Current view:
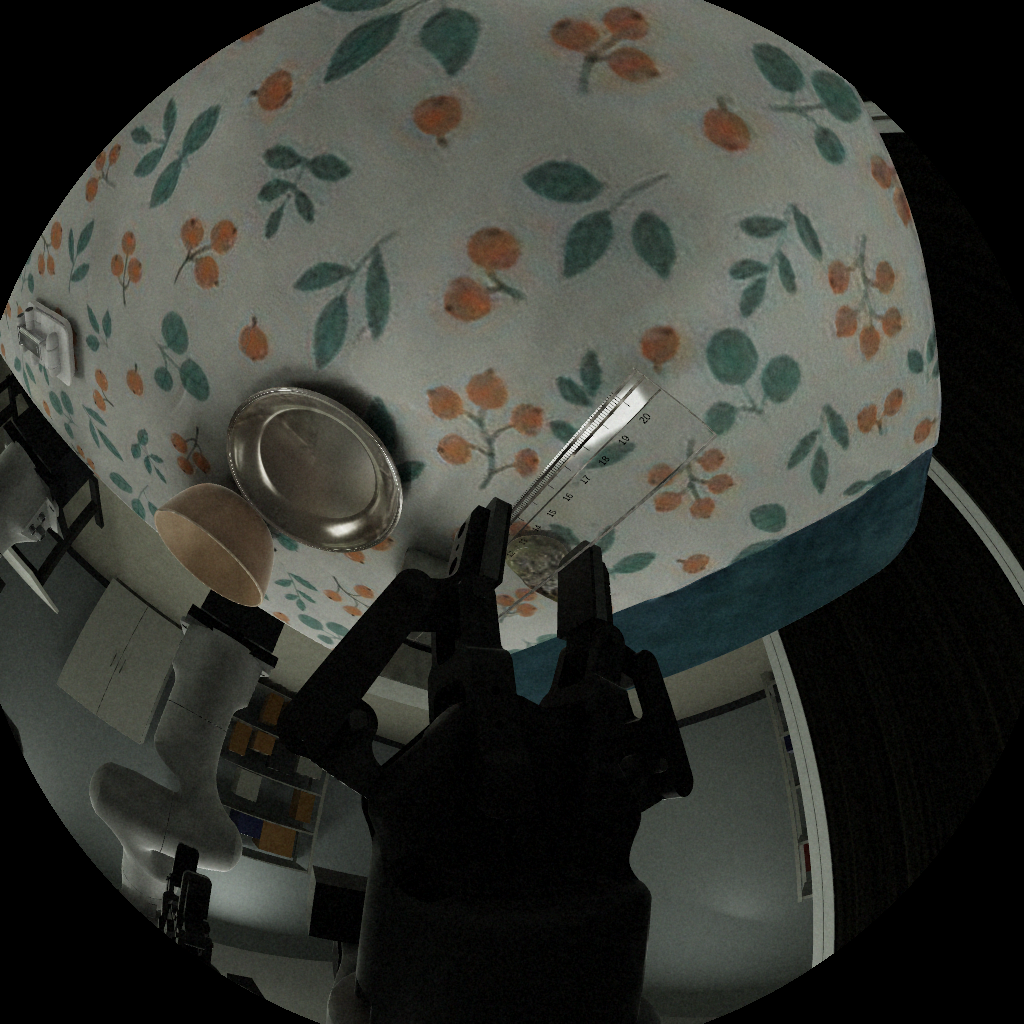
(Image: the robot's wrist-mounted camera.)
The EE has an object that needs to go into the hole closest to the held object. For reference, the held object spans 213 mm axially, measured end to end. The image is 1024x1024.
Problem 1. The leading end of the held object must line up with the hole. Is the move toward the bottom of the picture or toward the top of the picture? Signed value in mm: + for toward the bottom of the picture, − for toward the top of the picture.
0.2

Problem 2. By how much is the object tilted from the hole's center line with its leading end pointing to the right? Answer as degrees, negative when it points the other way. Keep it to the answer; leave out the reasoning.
-3

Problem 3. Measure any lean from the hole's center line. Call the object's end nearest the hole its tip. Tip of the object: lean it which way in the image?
Right

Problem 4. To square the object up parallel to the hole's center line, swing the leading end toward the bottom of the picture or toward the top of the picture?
down

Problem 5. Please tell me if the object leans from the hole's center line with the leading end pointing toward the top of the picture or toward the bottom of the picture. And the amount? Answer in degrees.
4 degrees up

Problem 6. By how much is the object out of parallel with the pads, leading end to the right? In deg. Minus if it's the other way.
0

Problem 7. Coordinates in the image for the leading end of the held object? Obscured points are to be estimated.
(425, 645)

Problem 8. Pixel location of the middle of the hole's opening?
(424, 647)

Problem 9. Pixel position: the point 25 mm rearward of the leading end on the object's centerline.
(438, 633)

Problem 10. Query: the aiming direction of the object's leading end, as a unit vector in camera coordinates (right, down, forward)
[-0.50, 0.57, 0.65]

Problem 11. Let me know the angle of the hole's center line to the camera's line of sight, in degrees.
28

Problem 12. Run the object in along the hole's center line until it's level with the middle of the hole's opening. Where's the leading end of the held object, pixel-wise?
(424, 647)

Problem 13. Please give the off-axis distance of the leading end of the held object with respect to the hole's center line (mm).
0.4
